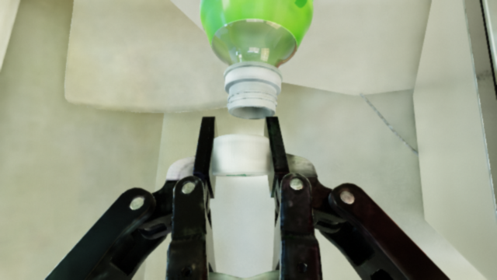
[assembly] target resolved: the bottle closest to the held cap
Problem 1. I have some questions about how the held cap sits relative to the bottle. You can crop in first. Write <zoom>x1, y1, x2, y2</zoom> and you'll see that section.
<zoom>200, 80, 320, 200</zoom>
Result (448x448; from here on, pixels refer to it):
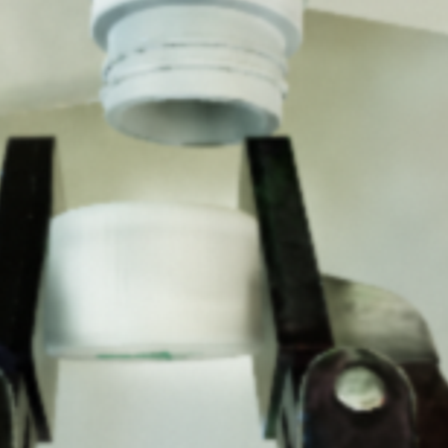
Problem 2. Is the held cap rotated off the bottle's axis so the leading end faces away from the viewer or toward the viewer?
away
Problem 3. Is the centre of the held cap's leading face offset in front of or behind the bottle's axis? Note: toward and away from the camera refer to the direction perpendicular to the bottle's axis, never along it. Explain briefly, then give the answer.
Leading end at (152,226), bottle at (192,123)
Gap along the axis ≈ 15.9 mm
Pushed straight on, it lands at (158,114)
Its miss has a component of 8.3 px toward the viewer
Scale that way ≈ 2.19 px/mm
Offset = 8.3 / 2.19 = 3.8 mm
So: in front
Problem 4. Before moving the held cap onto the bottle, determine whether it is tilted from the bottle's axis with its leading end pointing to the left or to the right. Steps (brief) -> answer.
Leading end at (152,226)
10 mm back along its center line: (153,299)
If it were straight, that would be at (149,300)
The difference has a component of 5.0 px to the right
At about 7.53 px/mm, that's 5.0 / 7.53 = 0.7 mm
Its rear end leans asin(0.7 / 10) = 4° that way, so its leading end points to the left
So: left
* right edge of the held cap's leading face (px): (262,224)
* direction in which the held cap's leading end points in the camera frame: [-0.02, -0.97, 0.23]
